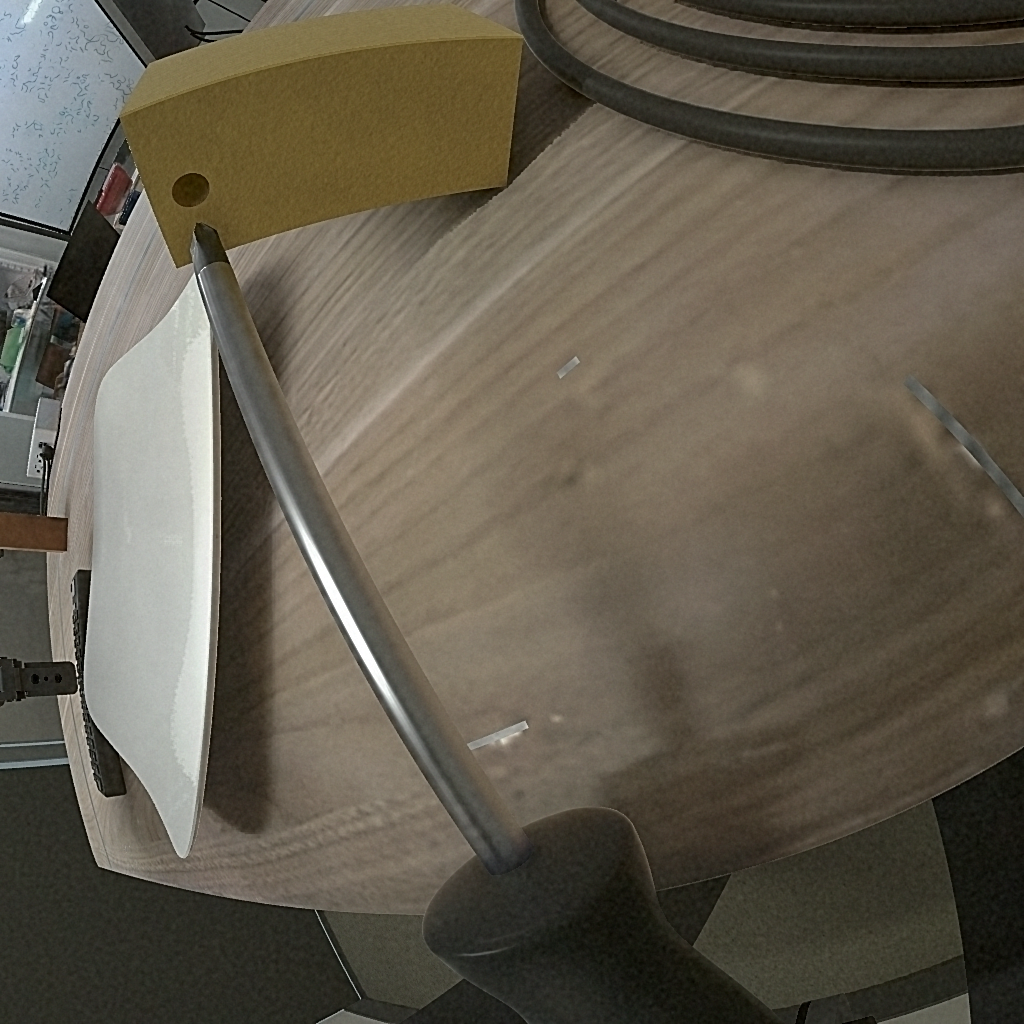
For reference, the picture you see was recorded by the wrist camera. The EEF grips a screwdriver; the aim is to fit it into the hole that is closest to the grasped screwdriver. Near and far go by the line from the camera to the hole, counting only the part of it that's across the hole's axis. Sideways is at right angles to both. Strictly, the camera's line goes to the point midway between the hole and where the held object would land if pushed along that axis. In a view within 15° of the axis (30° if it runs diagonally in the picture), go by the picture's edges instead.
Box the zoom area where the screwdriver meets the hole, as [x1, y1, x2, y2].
[80, 110, 280, 310]
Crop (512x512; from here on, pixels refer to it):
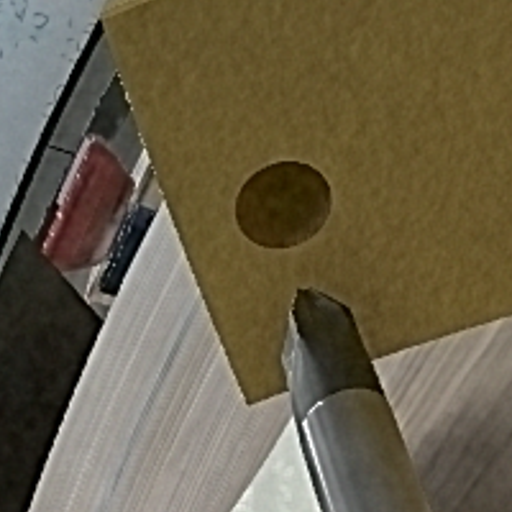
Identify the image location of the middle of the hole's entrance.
[283, 205]
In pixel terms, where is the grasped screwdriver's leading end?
[303, 293]
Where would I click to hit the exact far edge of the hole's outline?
[280, 249]
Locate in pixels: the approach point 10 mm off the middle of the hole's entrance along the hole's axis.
[277, 270]
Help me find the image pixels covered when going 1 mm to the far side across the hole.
12.5
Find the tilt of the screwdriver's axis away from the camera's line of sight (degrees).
37°
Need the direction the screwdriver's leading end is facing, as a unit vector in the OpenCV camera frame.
[-0.51, -0.84, 0.17]
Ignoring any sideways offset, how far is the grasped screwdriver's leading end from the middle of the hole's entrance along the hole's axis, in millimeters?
5.1 mm
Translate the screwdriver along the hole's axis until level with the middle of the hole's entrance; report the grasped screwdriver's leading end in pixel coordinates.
[304, 260]
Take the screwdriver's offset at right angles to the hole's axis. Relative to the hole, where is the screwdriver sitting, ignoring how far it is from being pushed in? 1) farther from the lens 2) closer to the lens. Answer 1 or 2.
1
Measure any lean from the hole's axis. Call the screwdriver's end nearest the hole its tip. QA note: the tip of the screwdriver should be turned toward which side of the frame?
Right
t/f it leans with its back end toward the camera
false
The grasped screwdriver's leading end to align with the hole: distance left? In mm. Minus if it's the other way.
1.8
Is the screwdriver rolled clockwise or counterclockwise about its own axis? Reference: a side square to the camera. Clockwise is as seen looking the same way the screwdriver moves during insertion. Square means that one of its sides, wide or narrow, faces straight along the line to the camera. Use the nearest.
Clockwise
